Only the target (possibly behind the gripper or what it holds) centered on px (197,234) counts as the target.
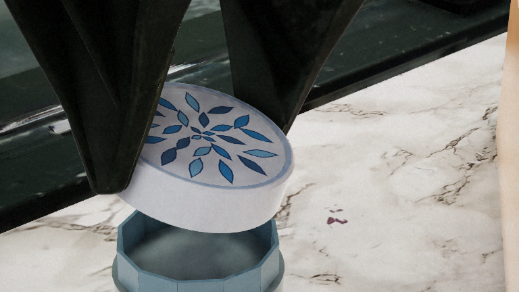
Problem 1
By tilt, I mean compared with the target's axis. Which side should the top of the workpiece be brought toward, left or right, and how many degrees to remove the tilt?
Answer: Left, 16°
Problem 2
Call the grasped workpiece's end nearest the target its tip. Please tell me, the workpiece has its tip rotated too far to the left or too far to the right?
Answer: Too far to the left.
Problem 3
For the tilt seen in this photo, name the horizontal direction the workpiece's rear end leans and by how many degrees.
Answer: Right, 16°
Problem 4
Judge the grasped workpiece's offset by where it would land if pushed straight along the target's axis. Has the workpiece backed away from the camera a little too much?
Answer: No
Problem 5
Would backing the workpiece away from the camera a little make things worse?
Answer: No
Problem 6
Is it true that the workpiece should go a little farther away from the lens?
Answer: Yes
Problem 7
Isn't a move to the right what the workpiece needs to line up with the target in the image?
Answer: Yes
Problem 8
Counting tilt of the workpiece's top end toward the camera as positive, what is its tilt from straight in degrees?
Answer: 4°
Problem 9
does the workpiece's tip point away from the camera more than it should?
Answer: yes
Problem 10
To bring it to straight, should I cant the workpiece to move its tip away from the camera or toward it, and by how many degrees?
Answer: Tip toward the camera, 4°
